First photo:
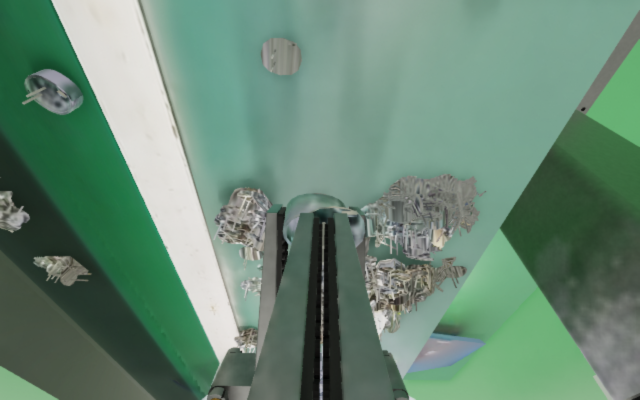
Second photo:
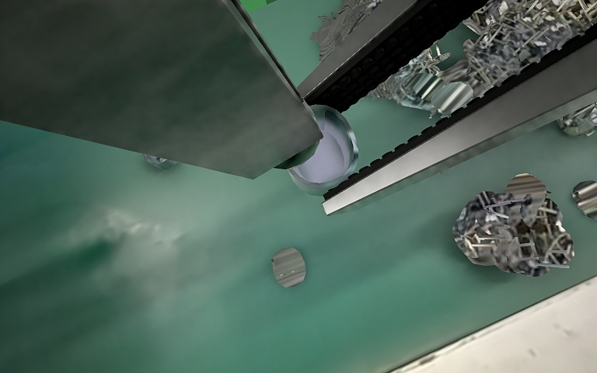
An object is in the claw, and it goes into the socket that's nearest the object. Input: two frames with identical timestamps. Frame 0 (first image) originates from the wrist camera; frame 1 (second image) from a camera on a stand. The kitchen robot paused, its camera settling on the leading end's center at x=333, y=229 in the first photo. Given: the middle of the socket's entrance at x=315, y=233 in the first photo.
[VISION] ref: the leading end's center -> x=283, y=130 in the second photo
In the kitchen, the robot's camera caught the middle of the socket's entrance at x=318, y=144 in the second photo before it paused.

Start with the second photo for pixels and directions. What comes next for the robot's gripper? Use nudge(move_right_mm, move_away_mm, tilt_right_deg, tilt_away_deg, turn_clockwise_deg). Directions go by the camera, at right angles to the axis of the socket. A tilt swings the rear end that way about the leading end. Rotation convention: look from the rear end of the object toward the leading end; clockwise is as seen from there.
nudge(9.2, -4.6, 13, 5, 0)
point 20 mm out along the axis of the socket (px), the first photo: x=314, y=274
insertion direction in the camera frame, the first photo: [0.00, -0.65, 0.76]
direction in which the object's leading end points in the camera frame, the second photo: [0.29, 0.13, 0.95]
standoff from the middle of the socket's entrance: 5.0 mm
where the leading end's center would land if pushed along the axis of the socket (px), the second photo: x=286, y=137
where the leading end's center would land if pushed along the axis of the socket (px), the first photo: x=332, y=220
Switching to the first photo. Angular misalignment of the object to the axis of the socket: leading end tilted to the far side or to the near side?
far side
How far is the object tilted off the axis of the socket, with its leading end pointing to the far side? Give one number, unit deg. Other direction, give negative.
13.5
